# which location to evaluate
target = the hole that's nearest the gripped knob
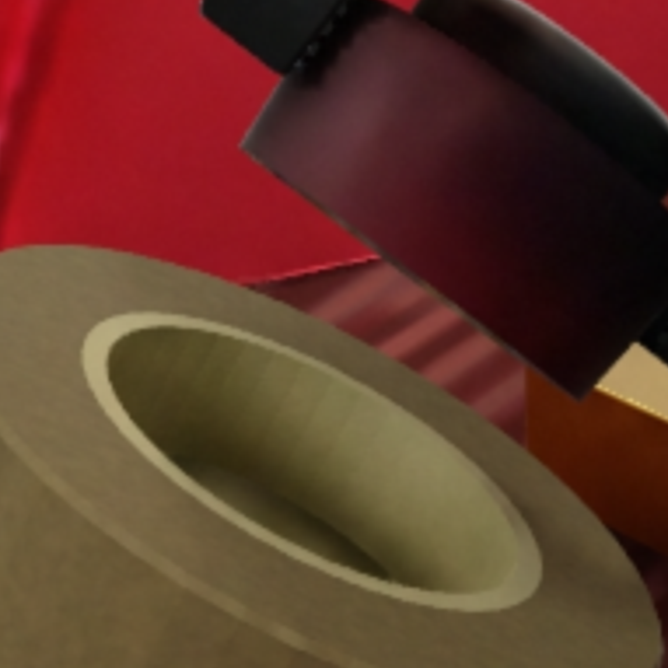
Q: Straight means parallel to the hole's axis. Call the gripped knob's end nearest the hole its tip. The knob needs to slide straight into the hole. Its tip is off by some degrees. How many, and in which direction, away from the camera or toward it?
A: 16 degrees, toward the camera.
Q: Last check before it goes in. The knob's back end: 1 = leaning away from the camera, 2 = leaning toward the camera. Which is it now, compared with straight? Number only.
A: 1
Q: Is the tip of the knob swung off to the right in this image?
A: No.
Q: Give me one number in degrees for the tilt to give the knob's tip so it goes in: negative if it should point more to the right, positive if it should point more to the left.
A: -8°
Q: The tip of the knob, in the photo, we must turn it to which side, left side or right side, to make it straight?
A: right
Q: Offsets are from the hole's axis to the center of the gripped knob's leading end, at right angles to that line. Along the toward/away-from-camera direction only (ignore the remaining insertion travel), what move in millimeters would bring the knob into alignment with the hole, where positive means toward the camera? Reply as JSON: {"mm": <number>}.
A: {"mm": 4.7}
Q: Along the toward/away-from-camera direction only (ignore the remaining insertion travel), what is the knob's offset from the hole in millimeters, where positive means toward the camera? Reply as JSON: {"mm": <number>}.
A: {"mm": -4.7}
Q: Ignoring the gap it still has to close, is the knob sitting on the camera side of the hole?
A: No
